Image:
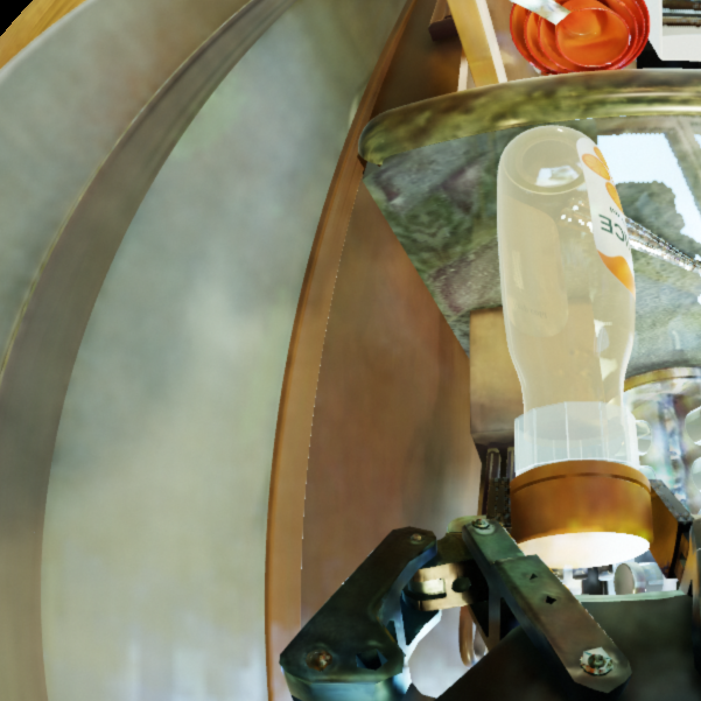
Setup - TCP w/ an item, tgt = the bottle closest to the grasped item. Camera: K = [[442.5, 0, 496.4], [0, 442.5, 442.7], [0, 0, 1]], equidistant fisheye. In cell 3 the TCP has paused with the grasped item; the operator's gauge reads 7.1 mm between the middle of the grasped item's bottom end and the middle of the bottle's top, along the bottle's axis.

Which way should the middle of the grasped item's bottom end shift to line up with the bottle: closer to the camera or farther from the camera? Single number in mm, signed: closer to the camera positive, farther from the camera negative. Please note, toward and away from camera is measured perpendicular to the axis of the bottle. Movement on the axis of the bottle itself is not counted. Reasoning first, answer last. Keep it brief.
Leading end at (577, 491), bottle at (576, 474)
Gap along the axis ≈ 7.1 mm
Pushed straight on, it lands at (576, 472)
Its miss has a component of 1.4 px closer to the camera
Scale that way ≈ 0.57 px/mm
Offset = 1.4 / 0.57 = 2.5 mm
So: -2.5
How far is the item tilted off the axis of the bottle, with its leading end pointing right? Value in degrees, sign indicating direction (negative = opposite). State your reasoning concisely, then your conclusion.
Leading end at (577, 491)
20 mm back along its center line: (579, 543)
If it were straight, that would be at (579, 545)
The difference has a component of 0.0 px left
At about 2.78 px/mm, that's 0.0 / 2.78 = 0.0 mm
Its rear end leans asin(0.0 / 20) = 0° that way
So: 0
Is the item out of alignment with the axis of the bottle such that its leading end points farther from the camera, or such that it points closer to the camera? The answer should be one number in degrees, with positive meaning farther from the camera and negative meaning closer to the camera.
13
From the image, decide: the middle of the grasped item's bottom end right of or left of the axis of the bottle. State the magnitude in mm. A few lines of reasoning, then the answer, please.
Leading end at (577, 491), bottle at (576, 474)
Gap along the axis ≈ 7.1 mm
Pushed straight on, it lands at (576, 472)
Its miss has a component of 0.3 px left
Scale that way ≈ 2.64 px/mm
Offset = 0.3 / 2.64 = 0.1 mm
So: Left, 0.1 mm
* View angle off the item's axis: 67°
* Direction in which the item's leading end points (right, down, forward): [0.03, -0.87, 0.49]
